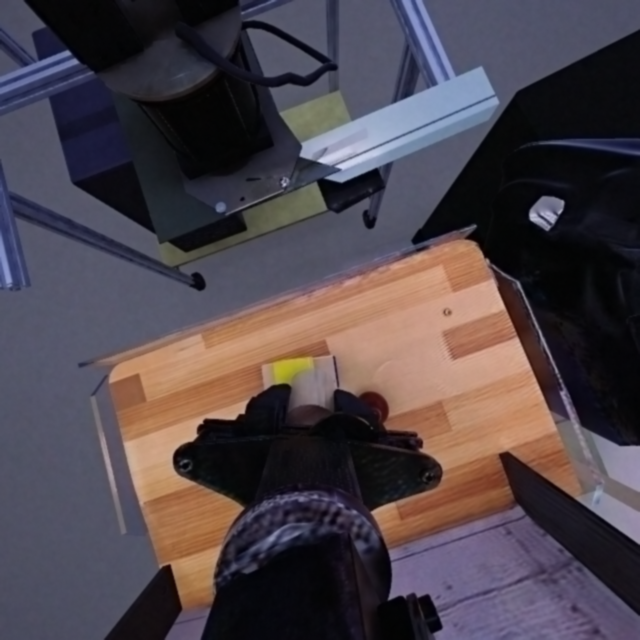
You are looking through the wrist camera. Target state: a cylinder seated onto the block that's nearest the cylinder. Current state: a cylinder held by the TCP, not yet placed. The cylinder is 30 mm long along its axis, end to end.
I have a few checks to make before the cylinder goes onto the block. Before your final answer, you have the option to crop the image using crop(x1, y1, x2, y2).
crop(250, 310, 400, 460)
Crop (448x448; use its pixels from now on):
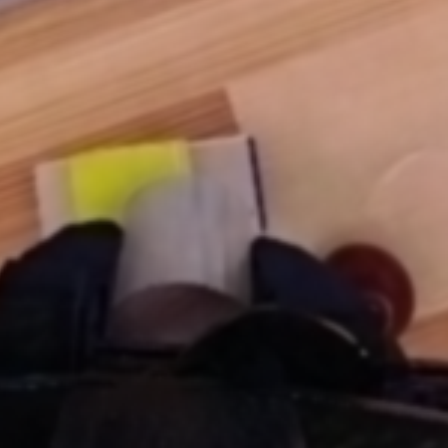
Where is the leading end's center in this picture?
(186, 225)
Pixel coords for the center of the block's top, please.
(128, 209)
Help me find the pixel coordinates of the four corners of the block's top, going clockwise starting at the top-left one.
(64, 156), (178, 141), (194, 263), (79, 278)
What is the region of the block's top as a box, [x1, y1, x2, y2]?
[64, 141, 194, 278]
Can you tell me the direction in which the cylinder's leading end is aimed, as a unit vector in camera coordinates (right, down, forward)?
[0.01, -0.50, 0.87]
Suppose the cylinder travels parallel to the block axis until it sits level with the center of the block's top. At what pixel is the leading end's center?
(195, 212)
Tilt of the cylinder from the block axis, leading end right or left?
Left
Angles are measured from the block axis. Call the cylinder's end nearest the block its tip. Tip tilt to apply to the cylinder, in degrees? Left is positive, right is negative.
-2°
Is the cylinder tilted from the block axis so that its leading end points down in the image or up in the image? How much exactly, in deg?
35° up
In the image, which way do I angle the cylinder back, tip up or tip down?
Tip down
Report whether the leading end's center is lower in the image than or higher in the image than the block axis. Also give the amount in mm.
1 mm lower
